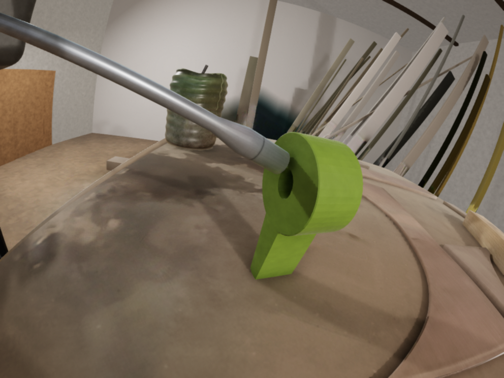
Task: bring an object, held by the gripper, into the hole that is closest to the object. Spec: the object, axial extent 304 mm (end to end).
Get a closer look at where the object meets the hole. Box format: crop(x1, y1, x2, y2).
crop(200, 100, 330, 230)
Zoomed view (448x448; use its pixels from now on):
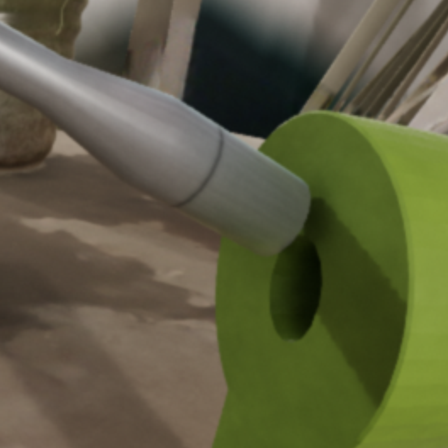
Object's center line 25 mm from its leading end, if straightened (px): (145, 204)
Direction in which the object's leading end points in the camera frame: [0.75, 0.31, 0.58]
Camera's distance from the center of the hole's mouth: 14.2 cm
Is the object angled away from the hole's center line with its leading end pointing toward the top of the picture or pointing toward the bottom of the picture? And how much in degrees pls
17.4° down
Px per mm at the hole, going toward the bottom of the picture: 5.6
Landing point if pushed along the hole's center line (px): (304, 219)
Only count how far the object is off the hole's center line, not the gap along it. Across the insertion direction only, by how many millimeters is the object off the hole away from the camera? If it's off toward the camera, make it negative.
-1.7 mm
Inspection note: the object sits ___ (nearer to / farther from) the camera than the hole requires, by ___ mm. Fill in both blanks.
Nearer to, 1.7 mm
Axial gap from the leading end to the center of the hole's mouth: 5.0 mm
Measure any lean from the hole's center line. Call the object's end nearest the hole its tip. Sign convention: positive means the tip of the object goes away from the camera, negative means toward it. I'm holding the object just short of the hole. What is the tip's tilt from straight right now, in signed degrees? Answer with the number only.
11.6
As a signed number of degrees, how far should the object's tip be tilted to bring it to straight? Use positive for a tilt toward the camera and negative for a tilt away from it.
+11.6°
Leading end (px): (280, 217)
